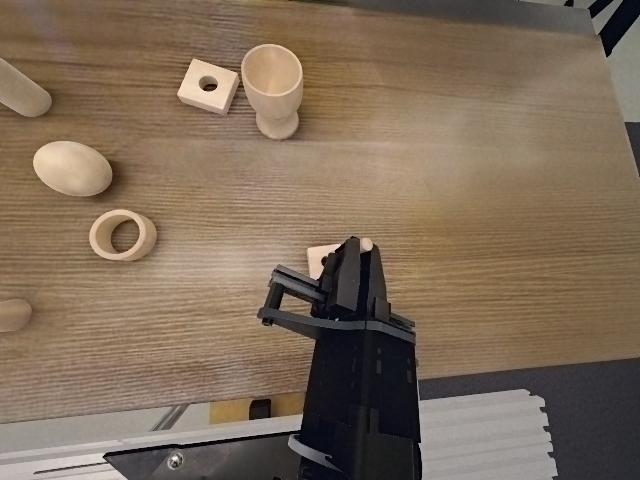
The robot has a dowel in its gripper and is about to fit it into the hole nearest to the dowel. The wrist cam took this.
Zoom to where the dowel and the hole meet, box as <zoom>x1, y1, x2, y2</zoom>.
<zoom>290, 210, 390, 310</zoom>
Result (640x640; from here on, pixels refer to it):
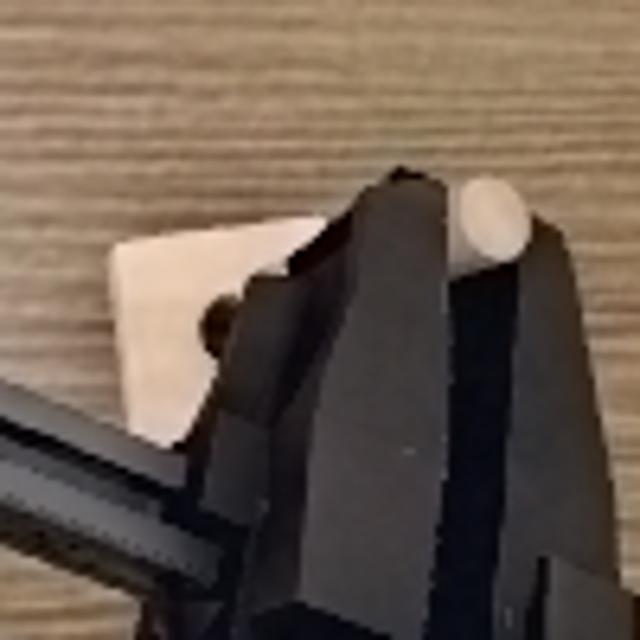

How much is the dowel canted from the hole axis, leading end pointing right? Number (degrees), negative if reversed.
-18

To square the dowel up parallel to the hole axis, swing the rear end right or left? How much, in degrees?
left, 18°

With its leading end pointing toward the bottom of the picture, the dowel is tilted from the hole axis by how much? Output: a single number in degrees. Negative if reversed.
6

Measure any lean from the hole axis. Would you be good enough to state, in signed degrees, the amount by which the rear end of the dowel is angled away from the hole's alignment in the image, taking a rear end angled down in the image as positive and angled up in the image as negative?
-6°

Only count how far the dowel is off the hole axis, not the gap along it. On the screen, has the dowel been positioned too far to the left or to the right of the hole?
It has been positioned too far to the right.

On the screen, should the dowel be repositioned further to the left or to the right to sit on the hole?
It should be repositioned further to the left.

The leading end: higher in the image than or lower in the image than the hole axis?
higher

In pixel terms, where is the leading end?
(267, 301)

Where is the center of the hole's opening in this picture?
(236, 329)

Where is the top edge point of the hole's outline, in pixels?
(236, 292)

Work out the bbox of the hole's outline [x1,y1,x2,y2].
[200, 292, 272, 366]

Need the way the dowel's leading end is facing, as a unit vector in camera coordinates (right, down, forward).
[-0.42, 0.25, 0.87]

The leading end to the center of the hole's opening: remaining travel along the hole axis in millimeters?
Unclear from nearly end-on: roughly 0 to 12 mm. A side view would settle it.

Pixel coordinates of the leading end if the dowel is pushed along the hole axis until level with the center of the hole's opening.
(261, 303)

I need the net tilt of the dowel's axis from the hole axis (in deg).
20°
